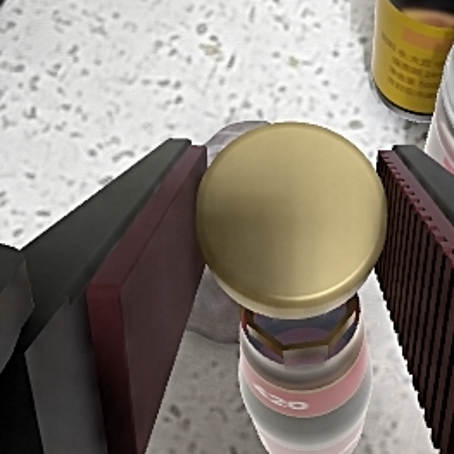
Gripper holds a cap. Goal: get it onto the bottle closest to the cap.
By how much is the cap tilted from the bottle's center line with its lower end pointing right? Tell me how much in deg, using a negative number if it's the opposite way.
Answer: -3

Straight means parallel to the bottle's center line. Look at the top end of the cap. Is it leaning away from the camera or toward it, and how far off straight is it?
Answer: Toward the camera, 10 degrees

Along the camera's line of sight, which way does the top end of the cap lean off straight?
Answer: Toward the camera

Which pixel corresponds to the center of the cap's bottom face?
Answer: (291,231)

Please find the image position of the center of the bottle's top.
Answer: (298,295)

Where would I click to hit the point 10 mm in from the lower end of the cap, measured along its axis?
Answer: (291,214)

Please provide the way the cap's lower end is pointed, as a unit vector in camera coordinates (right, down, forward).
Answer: [-0.03, 0.15, 0.99]

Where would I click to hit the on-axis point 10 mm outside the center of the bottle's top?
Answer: (296,280)

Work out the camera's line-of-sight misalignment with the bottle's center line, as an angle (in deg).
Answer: 21

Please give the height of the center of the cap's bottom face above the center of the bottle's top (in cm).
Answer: 3.4

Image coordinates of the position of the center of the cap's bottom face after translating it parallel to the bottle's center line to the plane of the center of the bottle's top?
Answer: (297,295)
